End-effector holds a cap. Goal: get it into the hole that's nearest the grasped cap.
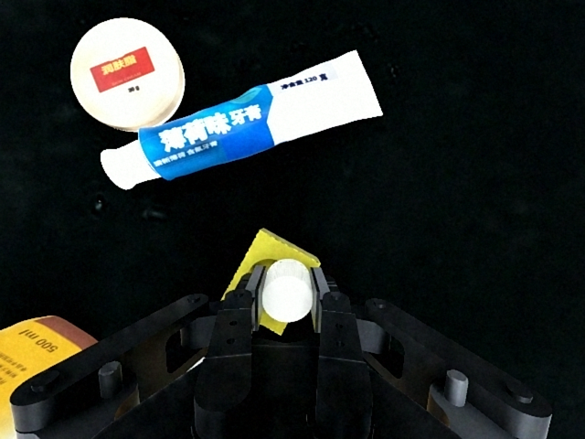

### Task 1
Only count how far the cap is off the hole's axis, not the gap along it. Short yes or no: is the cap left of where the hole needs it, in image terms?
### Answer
No

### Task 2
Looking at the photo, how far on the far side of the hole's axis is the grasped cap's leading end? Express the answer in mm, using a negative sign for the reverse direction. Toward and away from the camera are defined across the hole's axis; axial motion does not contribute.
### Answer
-5.7

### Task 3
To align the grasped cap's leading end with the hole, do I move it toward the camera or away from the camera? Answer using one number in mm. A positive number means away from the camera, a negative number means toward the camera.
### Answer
5.7

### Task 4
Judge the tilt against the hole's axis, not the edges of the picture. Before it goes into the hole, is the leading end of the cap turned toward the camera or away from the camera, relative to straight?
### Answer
toward

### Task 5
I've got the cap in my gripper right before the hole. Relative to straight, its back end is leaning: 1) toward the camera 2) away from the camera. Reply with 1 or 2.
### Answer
2

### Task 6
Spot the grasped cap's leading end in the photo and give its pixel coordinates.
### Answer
(288, 279)

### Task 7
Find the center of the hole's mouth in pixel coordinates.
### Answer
(268, 281)

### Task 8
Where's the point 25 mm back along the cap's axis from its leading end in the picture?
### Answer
(287, 300)

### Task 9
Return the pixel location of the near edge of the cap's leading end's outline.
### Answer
(292, 259)

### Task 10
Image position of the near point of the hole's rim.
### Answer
(273, 259)

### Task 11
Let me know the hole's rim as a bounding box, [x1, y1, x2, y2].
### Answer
[246, 258, 291, 304]

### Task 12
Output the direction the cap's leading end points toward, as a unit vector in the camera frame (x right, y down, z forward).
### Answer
[-0.01, -0.23, 0.97]

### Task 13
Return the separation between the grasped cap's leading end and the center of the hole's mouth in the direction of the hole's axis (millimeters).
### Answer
5.5 mm

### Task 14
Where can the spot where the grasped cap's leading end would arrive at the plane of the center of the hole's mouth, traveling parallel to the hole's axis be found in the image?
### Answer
(288, 277)

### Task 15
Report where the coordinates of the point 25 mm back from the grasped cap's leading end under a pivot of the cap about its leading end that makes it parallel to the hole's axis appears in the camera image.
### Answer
(287, 291)
